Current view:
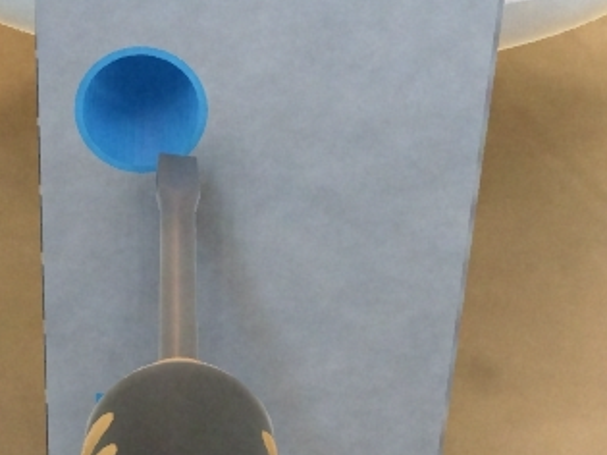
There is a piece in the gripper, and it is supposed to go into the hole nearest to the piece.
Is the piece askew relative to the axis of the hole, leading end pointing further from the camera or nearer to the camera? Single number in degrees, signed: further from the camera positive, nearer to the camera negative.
1

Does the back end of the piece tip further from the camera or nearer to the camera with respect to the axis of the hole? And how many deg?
nearer, 1 deg

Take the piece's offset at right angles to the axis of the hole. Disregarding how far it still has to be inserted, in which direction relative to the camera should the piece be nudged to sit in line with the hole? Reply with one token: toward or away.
toward

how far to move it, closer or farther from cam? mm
closer, 2.5 mm

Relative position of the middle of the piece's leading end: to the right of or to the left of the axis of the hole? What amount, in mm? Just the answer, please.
right, 3.1 mm

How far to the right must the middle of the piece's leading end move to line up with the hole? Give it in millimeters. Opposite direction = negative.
-3.1

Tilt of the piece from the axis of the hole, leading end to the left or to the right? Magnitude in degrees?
left, 1 deg
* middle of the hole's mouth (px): (141, 111)
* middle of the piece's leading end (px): (177, 158)
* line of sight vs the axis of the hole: 26 deg
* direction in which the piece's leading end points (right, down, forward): [0.00, -0.67, 0.74]
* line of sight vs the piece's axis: 26 deg
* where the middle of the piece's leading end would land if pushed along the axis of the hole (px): (177, 140)
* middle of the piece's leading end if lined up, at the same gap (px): (140, 129)
